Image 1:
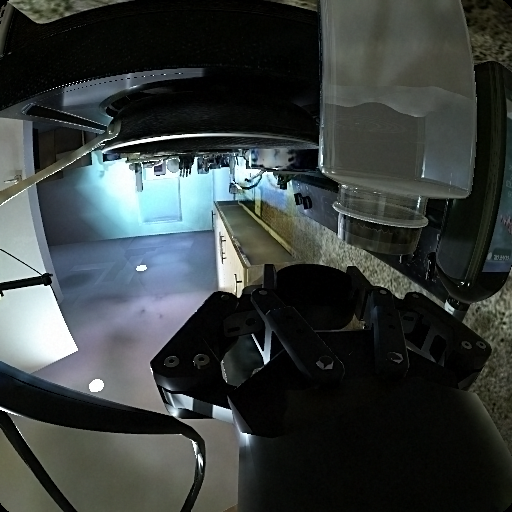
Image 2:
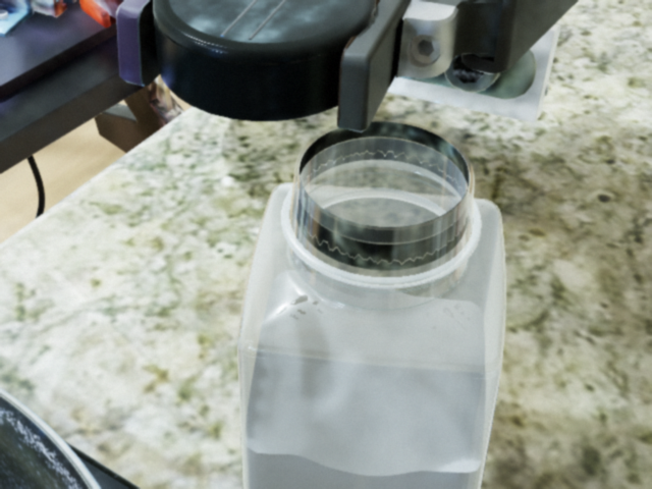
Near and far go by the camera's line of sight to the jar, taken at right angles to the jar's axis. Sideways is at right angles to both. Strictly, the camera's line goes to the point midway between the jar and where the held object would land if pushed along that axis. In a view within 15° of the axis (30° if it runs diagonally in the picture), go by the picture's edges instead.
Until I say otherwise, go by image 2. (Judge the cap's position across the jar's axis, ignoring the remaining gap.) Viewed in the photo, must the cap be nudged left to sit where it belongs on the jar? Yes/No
No
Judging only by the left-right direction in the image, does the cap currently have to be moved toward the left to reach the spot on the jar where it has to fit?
No
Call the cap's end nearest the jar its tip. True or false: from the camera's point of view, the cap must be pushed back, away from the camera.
False
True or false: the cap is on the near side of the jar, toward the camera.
False
